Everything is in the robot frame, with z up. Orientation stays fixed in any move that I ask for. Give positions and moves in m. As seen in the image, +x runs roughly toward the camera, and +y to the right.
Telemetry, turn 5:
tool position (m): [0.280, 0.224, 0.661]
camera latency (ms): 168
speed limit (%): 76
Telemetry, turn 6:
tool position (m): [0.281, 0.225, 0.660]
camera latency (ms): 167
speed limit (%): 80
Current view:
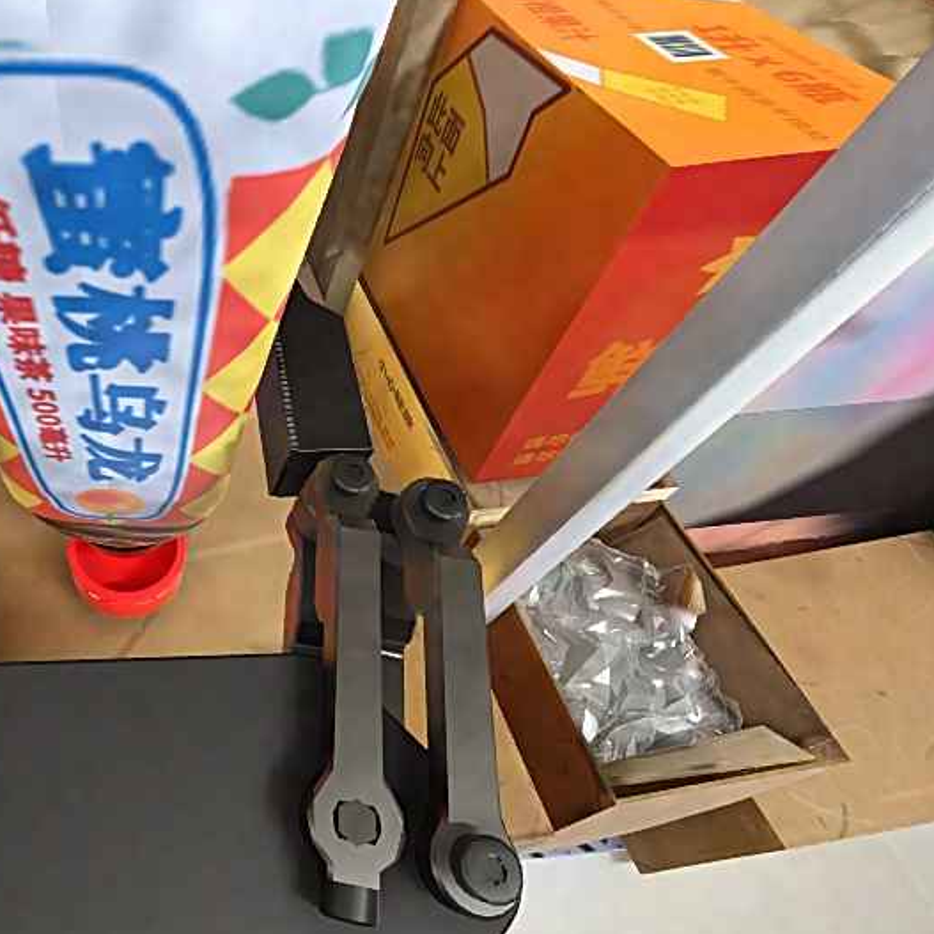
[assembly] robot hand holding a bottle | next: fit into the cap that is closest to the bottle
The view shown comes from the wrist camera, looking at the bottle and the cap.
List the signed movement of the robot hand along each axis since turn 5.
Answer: [0.001, 0.001, -0.001]
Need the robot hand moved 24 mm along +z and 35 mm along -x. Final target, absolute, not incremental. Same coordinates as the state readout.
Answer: [0.246, 0.225, 0.684]
